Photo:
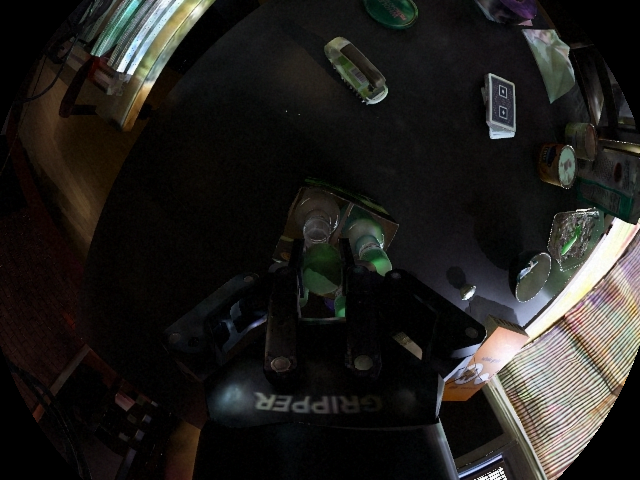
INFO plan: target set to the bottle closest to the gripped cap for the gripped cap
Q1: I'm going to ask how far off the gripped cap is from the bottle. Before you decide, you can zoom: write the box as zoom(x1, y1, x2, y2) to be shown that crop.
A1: zoom(260, 200, 360, 300)
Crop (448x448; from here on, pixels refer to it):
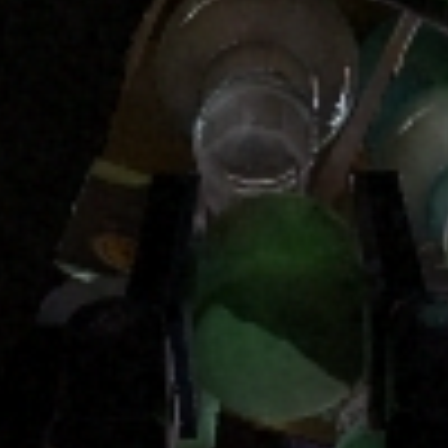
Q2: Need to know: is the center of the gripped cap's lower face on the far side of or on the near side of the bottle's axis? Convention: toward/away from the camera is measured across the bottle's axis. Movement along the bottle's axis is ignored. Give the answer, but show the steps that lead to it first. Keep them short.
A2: Leading end at (278,263), bottle at (252,178)
Gap along the axis ≈ 29.4 mm
Pushed straight on, it lands at (277,188)
Its miss has a component of 10.2 px to the far side
Scale that way ≈ 5.24 px/mm
Offset = 10.2 / 5.24 = 1.9 mm
So: Far side
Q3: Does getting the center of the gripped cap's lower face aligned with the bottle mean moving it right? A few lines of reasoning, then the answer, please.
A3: Leading end at (278,263), bottle at (252,178)
Gap along the axis ≈ 29.4 mm
Pushed straight on, it lands at (277,188)
Its miss has a component of 24.5 px right
Scale that way ≈ 5.67 px/mm
Offset = 24.5 / 5.67 = 4.3 mm
So: No
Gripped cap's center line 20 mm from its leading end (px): (278,339)
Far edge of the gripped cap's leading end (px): (276,331)
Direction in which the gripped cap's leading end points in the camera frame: [0.00, -0.44, 0.90]
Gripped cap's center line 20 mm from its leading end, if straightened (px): (278,330)
